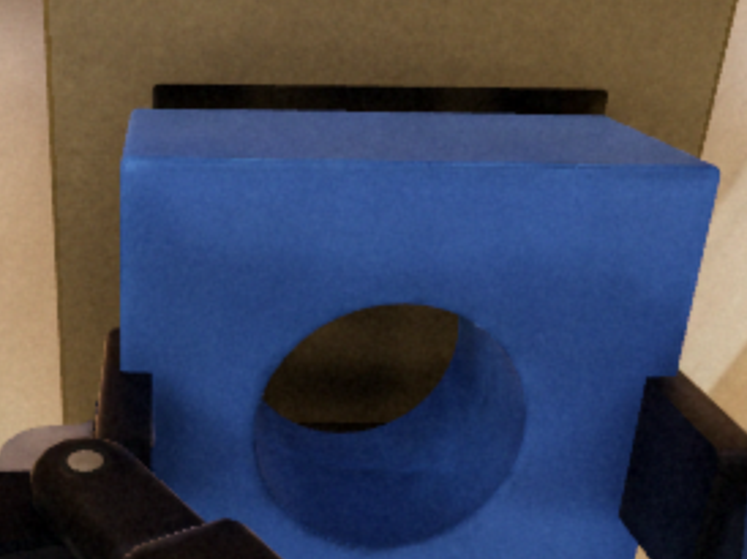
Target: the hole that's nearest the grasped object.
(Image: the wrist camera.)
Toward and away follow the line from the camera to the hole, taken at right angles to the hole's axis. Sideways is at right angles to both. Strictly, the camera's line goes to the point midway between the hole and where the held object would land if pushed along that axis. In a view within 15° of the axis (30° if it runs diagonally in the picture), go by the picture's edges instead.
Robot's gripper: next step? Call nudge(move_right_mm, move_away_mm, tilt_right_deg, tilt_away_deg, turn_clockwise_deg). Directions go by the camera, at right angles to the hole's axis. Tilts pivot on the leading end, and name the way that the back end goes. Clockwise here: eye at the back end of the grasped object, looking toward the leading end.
nudge(3.7, 0.3, -3, 2, -1)
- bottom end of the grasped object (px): [350, 335]
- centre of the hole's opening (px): [360, 298]
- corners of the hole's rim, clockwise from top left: [151, 82], [609, 88], [535, 478], [152, 472]
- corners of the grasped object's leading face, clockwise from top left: [129, 106], [608, 114], [534, 526], [129, 523]
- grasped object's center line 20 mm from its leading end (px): [372, 383]
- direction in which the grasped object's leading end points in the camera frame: [-0.02, -0.40, 0.92]
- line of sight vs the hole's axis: 24°
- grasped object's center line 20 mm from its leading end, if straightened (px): [367, 389]
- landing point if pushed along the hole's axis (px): [340, 303]
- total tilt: 4°
